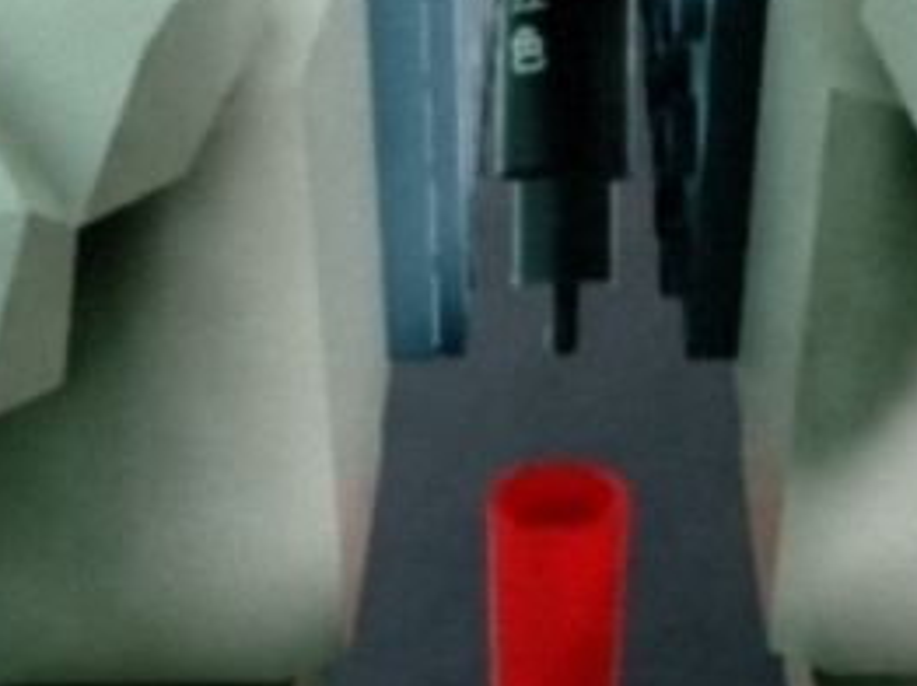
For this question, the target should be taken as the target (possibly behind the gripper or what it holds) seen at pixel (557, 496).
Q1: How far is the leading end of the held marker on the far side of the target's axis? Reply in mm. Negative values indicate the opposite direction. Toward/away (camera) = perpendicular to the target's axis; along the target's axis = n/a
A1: -6
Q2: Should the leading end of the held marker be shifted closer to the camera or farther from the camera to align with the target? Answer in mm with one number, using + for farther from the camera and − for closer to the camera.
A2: 6
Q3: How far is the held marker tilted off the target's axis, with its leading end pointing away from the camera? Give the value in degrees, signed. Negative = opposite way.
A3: -25
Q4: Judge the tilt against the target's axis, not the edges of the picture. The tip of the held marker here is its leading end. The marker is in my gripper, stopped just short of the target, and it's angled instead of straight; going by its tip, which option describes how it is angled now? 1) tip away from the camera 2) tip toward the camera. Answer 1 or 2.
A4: 2
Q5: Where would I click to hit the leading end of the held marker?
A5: [563, 357]
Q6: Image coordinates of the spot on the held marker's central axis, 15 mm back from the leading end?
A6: [565, 125]
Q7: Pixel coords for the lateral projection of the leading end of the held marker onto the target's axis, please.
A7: [560, 320]
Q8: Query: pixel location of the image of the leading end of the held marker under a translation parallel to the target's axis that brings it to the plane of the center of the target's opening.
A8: [560, 543]
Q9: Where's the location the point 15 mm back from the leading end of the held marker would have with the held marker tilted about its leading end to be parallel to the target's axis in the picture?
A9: [567, 130]
